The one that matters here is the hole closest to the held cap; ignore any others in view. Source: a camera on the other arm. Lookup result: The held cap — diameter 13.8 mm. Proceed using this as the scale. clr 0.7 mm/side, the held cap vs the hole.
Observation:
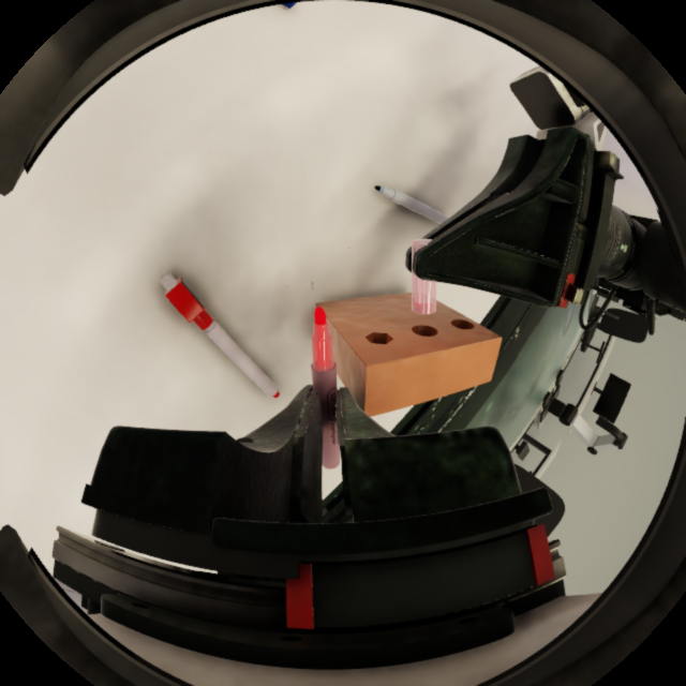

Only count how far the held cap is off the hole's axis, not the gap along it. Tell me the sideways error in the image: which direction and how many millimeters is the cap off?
Left, 1.9 mm
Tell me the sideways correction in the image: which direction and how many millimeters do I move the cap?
Right, 1.9 mm
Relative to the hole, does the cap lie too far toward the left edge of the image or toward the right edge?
It lies too far toward the left edge.
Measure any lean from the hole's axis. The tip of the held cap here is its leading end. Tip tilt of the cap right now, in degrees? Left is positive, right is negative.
-5°
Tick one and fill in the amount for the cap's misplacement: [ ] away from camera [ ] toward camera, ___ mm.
Away from camera, 3.3 mm
